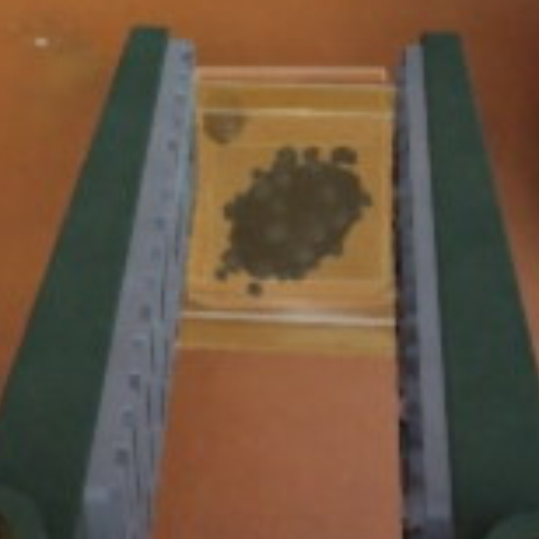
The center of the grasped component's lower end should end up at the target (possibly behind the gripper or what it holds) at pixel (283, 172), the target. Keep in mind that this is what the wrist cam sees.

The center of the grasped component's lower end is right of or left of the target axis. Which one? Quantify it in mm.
3 mm right

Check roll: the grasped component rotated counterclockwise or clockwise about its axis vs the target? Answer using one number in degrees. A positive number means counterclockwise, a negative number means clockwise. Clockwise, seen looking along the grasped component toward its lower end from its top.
0

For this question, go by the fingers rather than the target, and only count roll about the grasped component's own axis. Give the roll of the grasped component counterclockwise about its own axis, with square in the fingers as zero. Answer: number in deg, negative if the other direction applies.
0

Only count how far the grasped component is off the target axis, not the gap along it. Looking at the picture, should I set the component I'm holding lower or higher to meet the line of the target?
higher

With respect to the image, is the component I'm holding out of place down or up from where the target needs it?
down

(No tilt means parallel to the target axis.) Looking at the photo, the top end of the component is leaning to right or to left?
right

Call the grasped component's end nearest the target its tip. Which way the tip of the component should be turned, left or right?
It should be turned to the right.
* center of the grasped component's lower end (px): [295, 228]
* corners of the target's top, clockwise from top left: [186, 65], [387, 65], [388, 287], [175, 282]
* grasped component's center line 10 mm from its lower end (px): [293, 209]
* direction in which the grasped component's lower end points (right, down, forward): [0.08, 0.42, 0.90]
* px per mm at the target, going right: 7.0
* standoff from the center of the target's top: 17 mm
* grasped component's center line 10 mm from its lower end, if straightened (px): [288, 211]
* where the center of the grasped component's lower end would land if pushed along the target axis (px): [304, 255]
